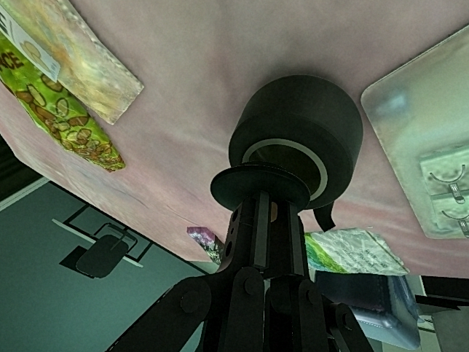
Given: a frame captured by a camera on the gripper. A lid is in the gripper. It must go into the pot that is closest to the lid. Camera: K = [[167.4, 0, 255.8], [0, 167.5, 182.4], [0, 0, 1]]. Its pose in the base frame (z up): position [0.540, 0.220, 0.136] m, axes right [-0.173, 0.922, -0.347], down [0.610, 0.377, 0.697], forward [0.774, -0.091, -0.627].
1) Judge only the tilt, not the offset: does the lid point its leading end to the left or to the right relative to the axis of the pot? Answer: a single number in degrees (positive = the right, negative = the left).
-15

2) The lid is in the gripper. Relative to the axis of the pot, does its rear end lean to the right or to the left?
Right

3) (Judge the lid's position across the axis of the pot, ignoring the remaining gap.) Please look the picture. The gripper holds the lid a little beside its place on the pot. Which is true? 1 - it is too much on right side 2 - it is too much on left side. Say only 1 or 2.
2

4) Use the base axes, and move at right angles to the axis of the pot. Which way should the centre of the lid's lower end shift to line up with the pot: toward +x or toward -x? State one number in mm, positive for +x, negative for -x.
-1

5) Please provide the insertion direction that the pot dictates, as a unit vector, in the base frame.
[0.00, 0.00, -1.00]

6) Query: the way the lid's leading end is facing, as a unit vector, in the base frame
[-0.10, -0.25, -0.96]

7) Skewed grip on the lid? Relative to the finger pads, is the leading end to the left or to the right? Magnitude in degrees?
Hard to tell from this view: probably between 19° left and 11° right. I'd look again from closer, or from another side.
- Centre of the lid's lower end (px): (261, 181)
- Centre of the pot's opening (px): (281, 176)
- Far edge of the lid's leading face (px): (255, 196)
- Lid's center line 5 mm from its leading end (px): (260, 188)
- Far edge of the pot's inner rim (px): (271, 196)
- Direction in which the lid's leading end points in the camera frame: [0.12, -0.83, 0.55]
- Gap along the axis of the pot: 10 mm
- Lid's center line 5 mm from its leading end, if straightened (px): (258, 187)
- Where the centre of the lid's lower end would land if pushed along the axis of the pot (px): (265, 171)
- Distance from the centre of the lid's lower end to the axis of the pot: 11 mm
